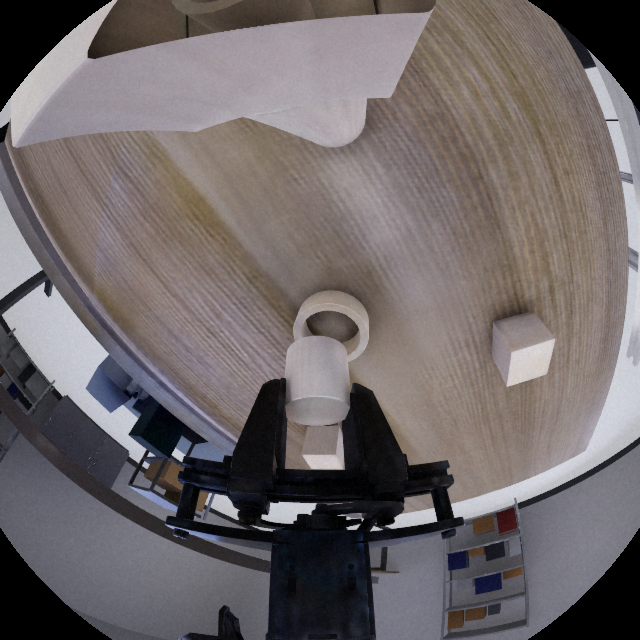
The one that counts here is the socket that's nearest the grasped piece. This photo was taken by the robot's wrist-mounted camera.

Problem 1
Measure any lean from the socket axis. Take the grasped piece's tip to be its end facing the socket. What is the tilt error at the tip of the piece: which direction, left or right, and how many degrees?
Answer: Left, 10.1°
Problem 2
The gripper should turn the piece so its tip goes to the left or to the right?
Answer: So the tip goes to the right.
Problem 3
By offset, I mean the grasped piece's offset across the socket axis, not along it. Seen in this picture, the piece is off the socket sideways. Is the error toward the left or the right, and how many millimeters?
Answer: Toward the left, 4.7 mm
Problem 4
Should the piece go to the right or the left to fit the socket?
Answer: It should go to the right.
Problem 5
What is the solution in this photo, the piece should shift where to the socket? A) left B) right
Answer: B
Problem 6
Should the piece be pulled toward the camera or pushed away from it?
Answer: pushed
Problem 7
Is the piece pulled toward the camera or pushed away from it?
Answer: pulled
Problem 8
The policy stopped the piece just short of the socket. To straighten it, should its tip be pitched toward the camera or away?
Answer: Its tip should be pitched away from the camera.
